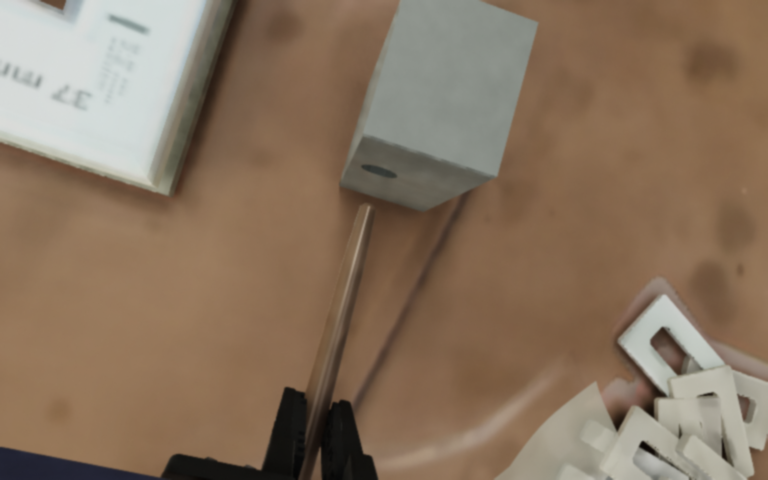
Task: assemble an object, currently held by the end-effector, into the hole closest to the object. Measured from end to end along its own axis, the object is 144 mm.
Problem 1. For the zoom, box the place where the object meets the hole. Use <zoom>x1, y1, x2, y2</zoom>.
<zoom>290, 100, 470, 280</zoom>
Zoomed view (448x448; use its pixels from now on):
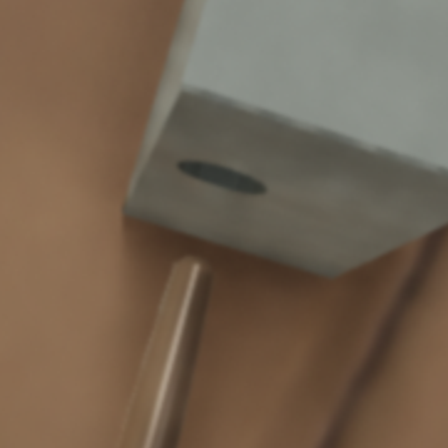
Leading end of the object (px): (197, 258)
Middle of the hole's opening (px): (223, 178)
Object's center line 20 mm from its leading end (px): (158, 405)
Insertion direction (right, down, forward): [0.27, -0.96, 0.10]
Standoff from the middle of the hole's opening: 12.4 mm
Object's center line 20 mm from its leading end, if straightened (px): (155, 404)
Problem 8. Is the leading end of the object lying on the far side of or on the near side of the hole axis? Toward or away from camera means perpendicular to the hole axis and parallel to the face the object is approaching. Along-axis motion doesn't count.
Near side
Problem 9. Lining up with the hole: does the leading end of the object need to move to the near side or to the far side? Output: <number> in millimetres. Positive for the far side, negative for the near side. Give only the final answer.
4.4
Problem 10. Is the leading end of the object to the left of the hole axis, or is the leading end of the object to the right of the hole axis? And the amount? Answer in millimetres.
Left, 0.3 mm
